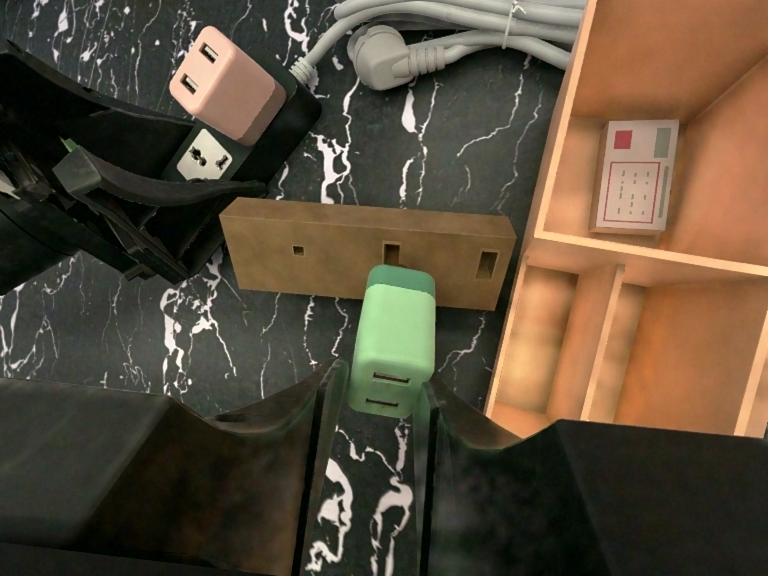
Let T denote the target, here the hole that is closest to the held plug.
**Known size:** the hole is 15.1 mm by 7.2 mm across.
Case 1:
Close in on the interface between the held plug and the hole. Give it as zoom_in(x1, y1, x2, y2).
zoom_in(310, 200, 470, 360)
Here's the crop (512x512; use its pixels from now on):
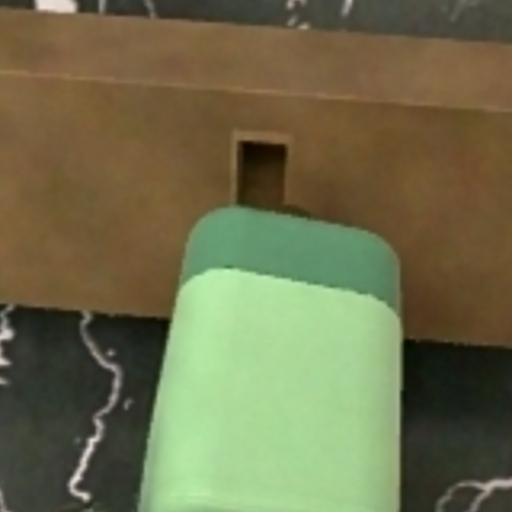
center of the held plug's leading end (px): (279, 239)
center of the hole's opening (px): (260, 186)
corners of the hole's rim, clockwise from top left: (237, 140), (287, 143), (281, 230), (234, 226)
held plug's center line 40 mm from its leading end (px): (259, 459)
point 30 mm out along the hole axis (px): (242, 314)
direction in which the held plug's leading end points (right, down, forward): [0.09, -0.70, 0.71]
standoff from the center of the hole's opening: 4 mm
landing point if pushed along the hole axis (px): (281, 224)
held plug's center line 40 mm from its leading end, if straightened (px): (259, 432)
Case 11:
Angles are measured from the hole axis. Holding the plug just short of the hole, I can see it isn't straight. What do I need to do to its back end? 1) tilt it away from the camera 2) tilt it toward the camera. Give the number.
2
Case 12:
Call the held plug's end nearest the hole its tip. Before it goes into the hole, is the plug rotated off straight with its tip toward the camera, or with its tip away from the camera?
It's rotated with its tip toward the camera.
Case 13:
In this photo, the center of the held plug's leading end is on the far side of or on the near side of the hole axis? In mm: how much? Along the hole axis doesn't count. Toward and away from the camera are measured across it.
far side, 6 mm
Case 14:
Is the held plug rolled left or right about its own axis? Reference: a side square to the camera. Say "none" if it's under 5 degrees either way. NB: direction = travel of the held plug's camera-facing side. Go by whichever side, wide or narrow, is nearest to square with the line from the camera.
right
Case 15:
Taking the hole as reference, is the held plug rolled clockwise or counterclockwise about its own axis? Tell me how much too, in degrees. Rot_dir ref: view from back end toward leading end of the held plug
clockwise, 9 degrees
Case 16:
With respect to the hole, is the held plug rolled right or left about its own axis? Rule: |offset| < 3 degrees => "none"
right
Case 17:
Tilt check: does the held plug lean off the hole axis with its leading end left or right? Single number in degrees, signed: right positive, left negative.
-1
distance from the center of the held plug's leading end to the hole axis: 7 mm
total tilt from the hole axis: 7 degrees
